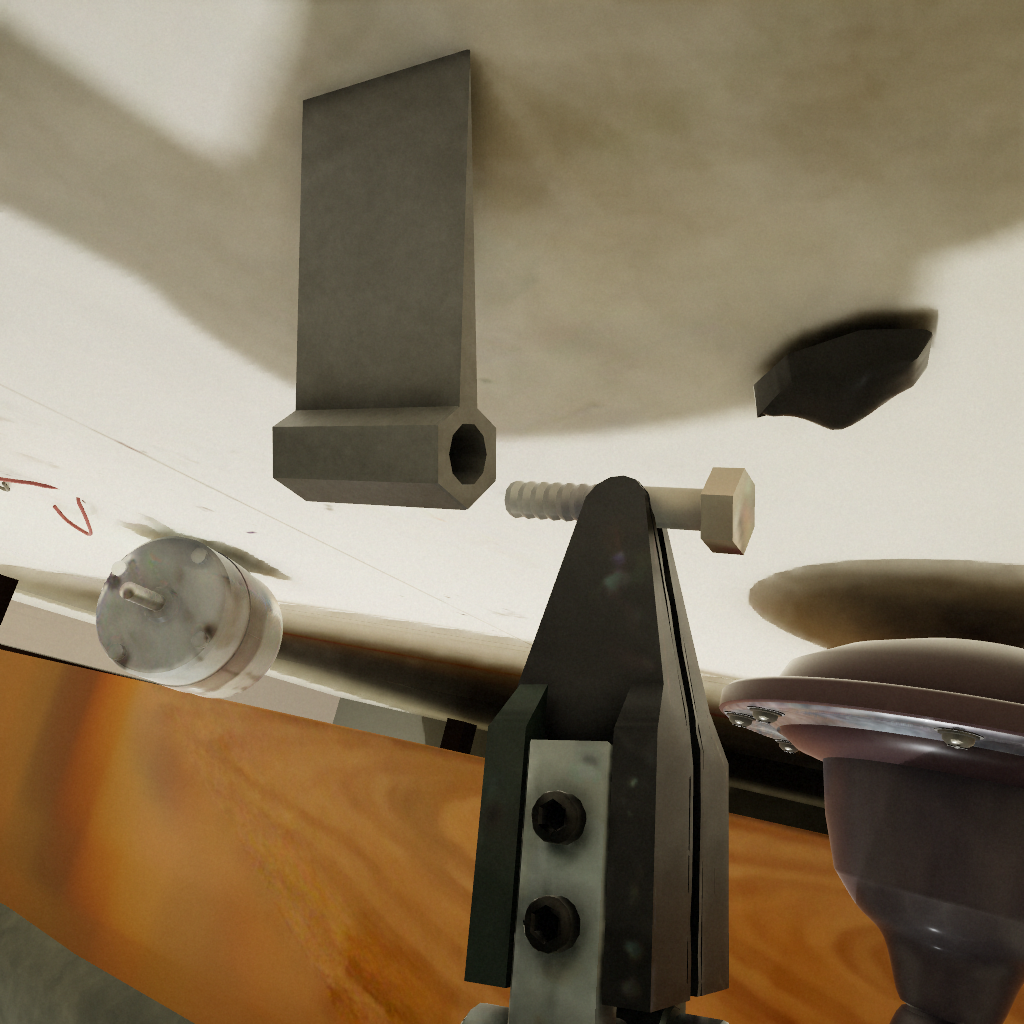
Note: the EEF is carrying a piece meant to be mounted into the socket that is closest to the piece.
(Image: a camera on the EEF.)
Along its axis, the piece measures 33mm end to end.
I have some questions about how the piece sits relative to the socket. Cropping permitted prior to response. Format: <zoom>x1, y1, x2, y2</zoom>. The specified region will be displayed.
<zoom>400, 300, 770, 670</zoom>
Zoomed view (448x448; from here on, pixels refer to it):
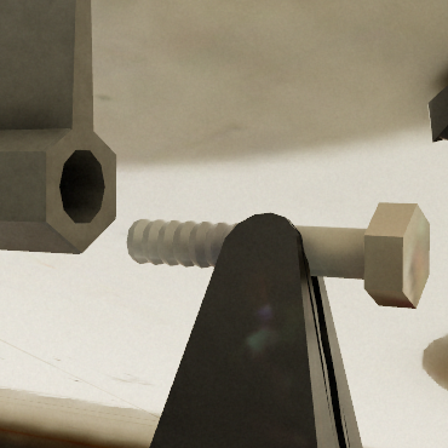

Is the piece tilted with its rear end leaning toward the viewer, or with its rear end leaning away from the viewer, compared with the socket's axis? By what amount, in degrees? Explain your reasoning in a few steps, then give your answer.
If it were straight, the piece would be seen about 56° from end-on
It's seen about 60° from end-on
Its rear end leans 60 - 56 = 4° away from the viewer, so its leading end points toward the viewer
Answer: Away, 4°

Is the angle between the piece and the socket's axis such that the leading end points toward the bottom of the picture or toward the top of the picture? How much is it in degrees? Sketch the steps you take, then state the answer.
Leading end at (136, 240)
30 mm back along its center line: (383, 254)
If it were straight, that would be at (377, 251)
The difference has a component of 3.3 px toward the bottom of the picture
At about 9.64 px/mm, that's 3.3 / 9.64 = 0.3 mm
Its rear end leans asin(0.3 / 30) = 1° that way, so its leading end points toward the top of the picture
Answer: Up, 1°

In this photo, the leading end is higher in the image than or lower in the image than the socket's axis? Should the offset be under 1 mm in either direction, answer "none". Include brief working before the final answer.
Leading end at (136, 240), socket at (82, 186)
Gap along the axis ≈ 8.3 mm
Pushed straight in, it lands at (81, 238)
Its miss has a component of 51.5 px toward the bottom of the picture
Scale that way ≈ 8.15 px/mm
Offset = 51.5 / 8.15 = 6.3 mm
Answer: Lower
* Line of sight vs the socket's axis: 53°
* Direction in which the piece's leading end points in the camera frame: [-0.86, -0.06, 0.51]
